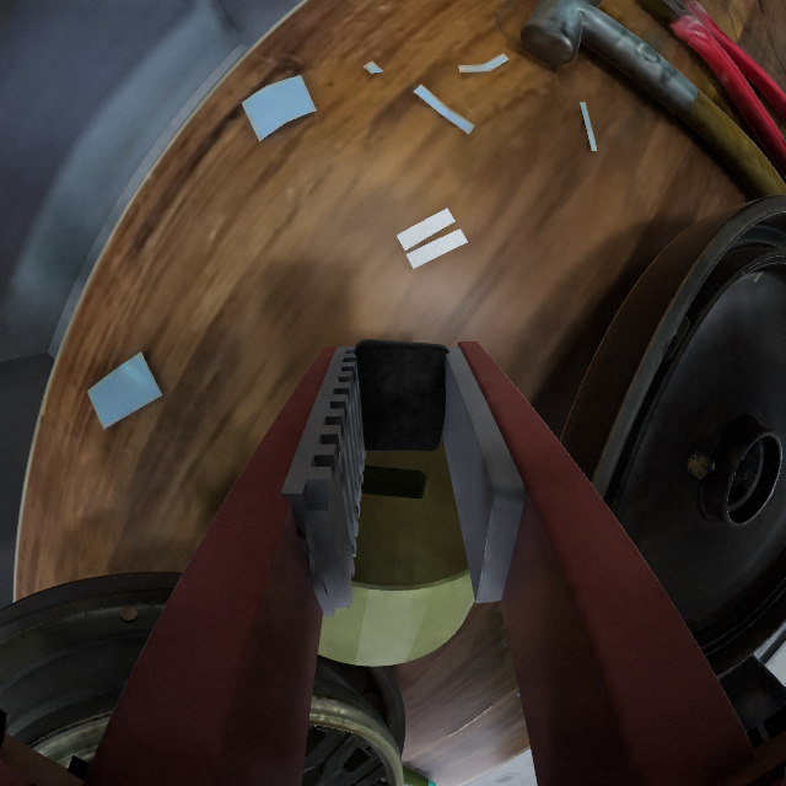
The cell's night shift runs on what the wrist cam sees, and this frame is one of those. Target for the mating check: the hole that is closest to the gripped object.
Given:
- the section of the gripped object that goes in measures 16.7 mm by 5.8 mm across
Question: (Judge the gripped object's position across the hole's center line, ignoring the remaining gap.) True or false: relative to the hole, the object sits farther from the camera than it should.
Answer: False
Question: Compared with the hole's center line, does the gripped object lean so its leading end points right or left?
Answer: right
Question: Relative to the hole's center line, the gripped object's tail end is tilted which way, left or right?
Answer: left
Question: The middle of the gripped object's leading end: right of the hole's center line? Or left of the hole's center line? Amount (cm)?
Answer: right, 0.2 cm
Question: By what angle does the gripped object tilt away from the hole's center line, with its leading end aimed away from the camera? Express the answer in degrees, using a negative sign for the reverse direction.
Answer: 1
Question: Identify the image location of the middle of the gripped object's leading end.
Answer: (399, 448)
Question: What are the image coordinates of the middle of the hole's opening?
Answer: (381, 480)
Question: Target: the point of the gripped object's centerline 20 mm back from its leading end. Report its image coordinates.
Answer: (404, 351)
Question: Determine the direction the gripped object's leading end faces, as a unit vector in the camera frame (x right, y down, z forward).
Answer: [-0.04, 0.90, 0.43]
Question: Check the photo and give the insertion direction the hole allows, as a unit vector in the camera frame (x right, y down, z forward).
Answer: [-0.14, 0.90, 0.42]
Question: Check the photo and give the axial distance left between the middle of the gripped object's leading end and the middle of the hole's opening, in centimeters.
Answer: 1.4 cm
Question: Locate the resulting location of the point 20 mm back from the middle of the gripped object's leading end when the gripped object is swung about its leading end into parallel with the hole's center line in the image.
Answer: (416, 352)
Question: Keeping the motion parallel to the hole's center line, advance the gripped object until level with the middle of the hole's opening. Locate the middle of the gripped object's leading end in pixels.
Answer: (389, 501)
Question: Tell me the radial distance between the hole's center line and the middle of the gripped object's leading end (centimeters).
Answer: 0.7 cm
